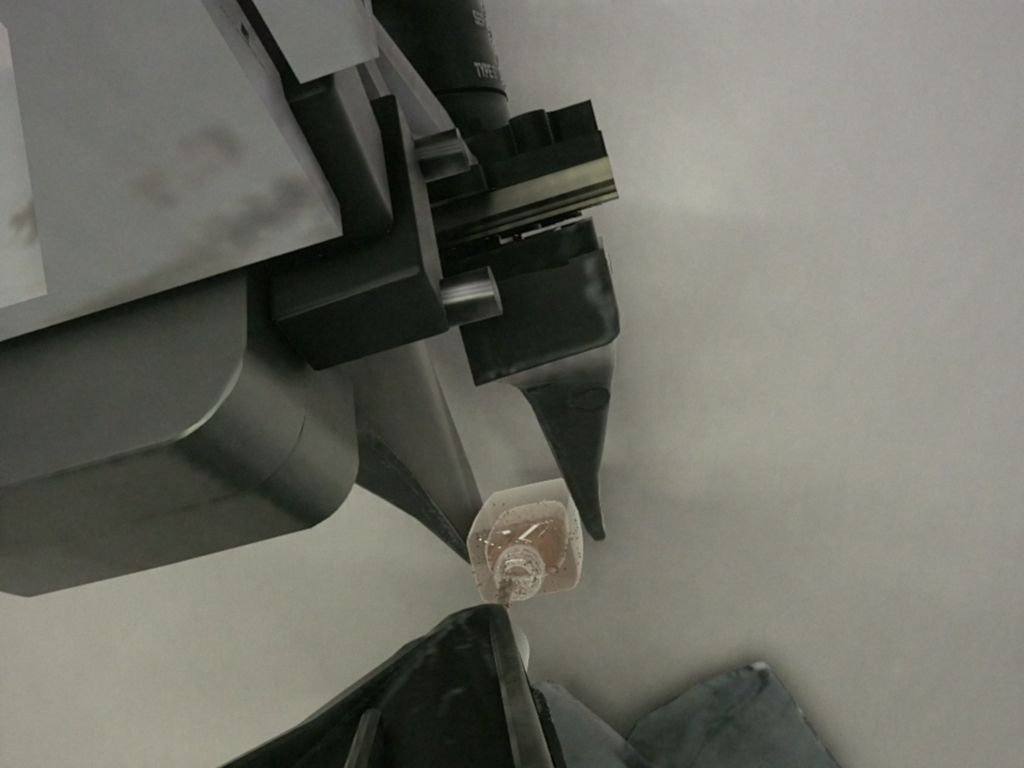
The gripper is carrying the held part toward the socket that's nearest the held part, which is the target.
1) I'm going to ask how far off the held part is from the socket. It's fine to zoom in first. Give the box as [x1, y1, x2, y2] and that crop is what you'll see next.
[450, 530, 550, 630]
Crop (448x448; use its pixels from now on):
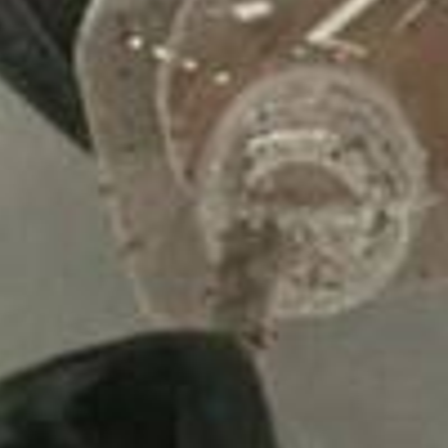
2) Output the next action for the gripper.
Tilt the held part's back end 3 degrees left and 5 degrees towards the camera, pivoting on its leading end. Move the held part 1.6 mm right and 1.0 mm towards the camera. Then slide it straight in.
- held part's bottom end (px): (263, 239)
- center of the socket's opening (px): (301, 221)
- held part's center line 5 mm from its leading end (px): (251, 290)
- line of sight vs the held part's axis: 31 degrees
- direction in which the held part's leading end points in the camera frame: [0.11, -0.26, 0.96]
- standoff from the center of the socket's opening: 1.3 mm
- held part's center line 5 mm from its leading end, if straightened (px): (250, 281)
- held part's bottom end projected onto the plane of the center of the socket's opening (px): (266, 229)
